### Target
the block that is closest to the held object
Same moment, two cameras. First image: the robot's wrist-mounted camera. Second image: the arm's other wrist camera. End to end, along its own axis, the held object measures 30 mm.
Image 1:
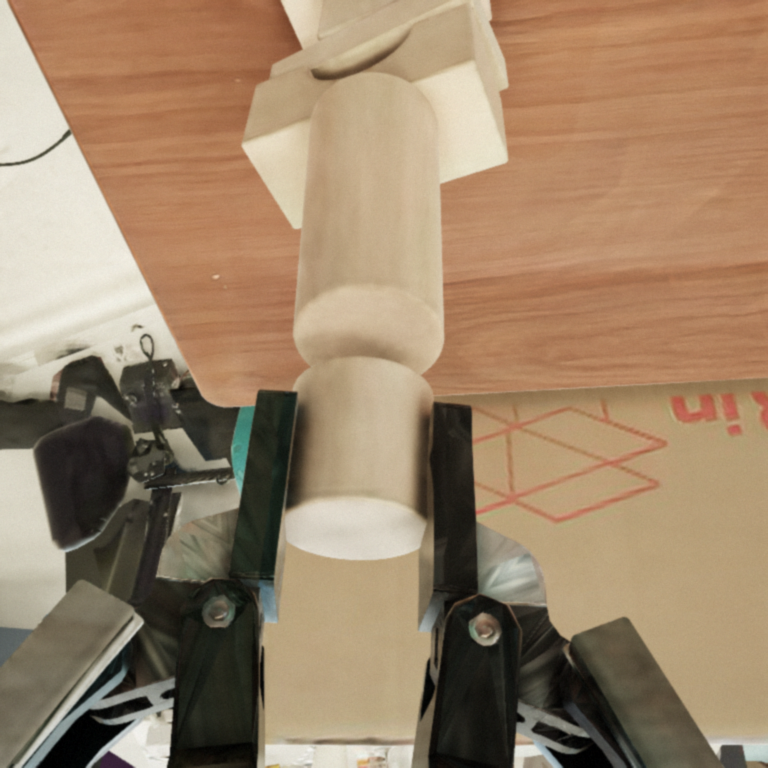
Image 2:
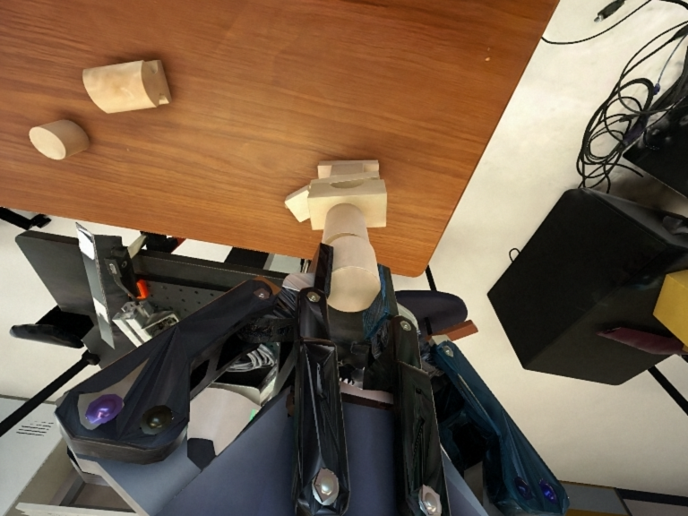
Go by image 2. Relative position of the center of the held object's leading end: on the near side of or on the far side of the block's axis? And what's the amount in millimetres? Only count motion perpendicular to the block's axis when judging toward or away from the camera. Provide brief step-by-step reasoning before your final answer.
Image 2: leading end at (349, 257), block at (345, 254)
Image 1: leading end at (363, 395), block at (368, 340)
Let g be the gap along the axis, d the offset away from image 2's camera, and s the offset to the right in image 2
s ≈ 2.5 mm
In image 2 it looks 1.4 mm out along the axis: 0.61 g + 0.79 d - 0.01 s = 1.4
In image 1 it looks 11.3 mm out along the axis: 0.74 g - 0.63 d + 0.23 s = 11.3
Solving: g = 9.7 mm, d = -5.7 mm
Final answer: Near side, 5.7 mm

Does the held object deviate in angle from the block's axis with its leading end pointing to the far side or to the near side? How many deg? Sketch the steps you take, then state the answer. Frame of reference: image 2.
If it were straight, the held object would be seen about 38° from end-on
It's seen about 33° from end-on
Its back end leans 38 - 33 = 5° to the near side, so its leading end points to the far side
Final answer: Far side, 5 degrees

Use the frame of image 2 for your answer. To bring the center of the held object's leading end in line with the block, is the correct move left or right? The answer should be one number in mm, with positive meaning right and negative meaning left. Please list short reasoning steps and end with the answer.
Leading end at (349, 257), block at (345, 254)
Gap along the axis ≈ 9.7 mm
Pushed straight on, it lands at (350, 247)
Its miss has a component of 4.1 px right
Scale that way ≈ 1.65 px/mm
Offset = 4.1 / 1.65 = 2.5 mm
Final answer: -2.5

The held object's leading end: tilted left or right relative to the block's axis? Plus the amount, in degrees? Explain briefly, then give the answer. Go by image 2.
Leading end at (349, 257)
30 mm back along its center line: (350, 291)
If it were straight, that would be at (348, 295)
The difference has a component of 2.2 px right
At about 2.08 px/mm, that's 2.2 / 2.08 = 1.1 mm
Its back end leans asin(1.1 / 30) = 2° that way, so its leading end points left
Final answer: Left, 2 degrees

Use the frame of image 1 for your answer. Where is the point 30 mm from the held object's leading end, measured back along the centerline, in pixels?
(354, 532)

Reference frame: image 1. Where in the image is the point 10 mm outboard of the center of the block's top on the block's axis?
(366, 377)

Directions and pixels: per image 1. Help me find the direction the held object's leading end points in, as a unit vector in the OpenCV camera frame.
[0.04, -0.83, 0.56]

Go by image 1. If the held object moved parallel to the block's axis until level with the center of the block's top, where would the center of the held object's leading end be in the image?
(365, 360)
